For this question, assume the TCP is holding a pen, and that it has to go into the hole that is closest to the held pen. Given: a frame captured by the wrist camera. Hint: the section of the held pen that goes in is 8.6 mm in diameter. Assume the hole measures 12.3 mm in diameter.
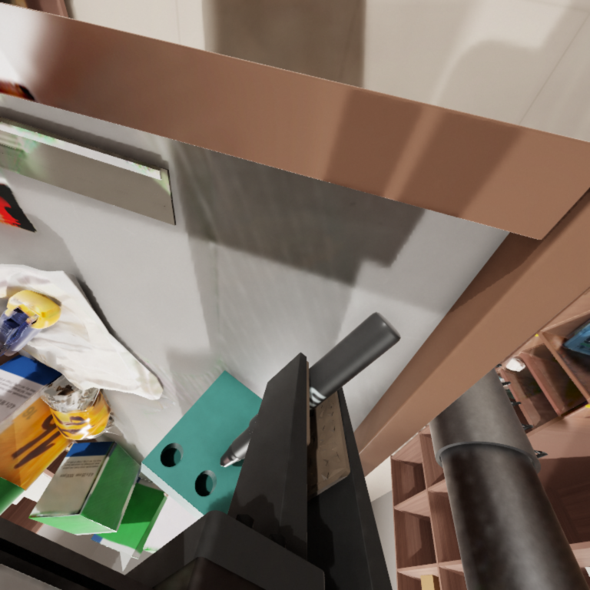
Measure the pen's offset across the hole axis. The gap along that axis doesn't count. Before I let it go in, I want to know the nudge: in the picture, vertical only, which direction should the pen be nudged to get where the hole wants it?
Down

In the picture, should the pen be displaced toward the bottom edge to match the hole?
Yes

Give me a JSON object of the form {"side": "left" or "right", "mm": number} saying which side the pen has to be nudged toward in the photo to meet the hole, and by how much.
{"side": "left", "mm": 4}

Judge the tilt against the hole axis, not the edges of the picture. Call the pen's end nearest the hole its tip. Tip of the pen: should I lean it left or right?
Right.

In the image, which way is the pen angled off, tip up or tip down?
Tip down
